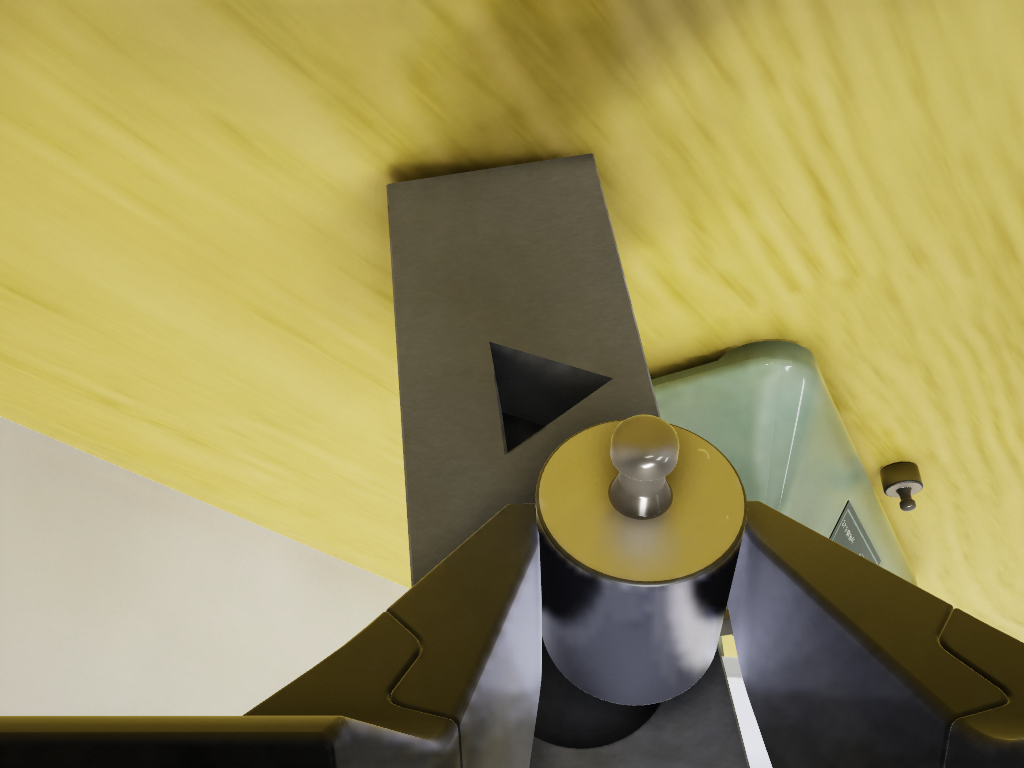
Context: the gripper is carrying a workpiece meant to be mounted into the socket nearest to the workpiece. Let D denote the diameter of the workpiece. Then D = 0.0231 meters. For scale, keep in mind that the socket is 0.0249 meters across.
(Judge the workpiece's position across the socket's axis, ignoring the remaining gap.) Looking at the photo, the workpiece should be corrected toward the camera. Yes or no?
Yes
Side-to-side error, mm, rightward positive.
6.6 mm
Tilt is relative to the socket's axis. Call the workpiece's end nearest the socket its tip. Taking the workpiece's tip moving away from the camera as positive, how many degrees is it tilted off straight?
-12°
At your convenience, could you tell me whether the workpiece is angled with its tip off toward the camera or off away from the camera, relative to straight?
Toward
